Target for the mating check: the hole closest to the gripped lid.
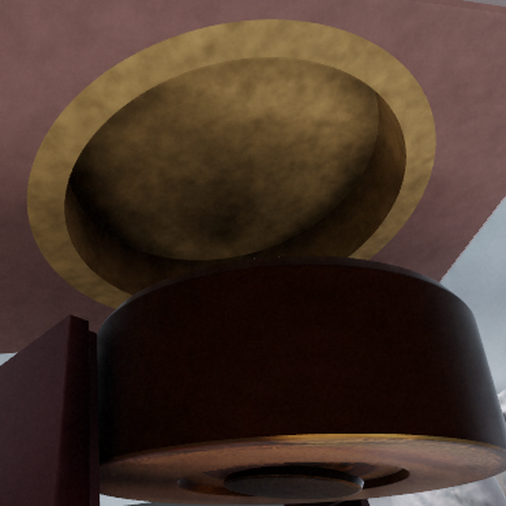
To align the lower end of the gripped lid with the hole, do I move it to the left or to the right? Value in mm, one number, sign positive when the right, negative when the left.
-0.1

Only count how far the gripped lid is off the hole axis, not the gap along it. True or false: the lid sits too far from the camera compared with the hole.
True

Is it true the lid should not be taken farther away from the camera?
Yes

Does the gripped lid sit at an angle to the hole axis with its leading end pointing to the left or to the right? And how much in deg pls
12.3° right

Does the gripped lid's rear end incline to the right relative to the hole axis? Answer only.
no

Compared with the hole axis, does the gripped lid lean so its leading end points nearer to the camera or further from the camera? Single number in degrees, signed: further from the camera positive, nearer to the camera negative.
-6.0
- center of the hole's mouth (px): (244, 209)
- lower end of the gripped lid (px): (283, 339)
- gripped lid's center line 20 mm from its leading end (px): (289, 435)
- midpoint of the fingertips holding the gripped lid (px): (202, 400)
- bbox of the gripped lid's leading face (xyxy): [103, 251, 465, 389]
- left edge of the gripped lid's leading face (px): (115, 353)
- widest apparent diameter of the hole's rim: 348 px
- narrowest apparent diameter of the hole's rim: 238 px
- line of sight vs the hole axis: 48.3°
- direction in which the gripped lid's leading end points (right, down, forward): [-0.03, -0.82, 0.57]
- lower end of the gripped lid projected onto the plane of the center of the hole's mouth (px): (250, 229)
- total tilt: 13.6°
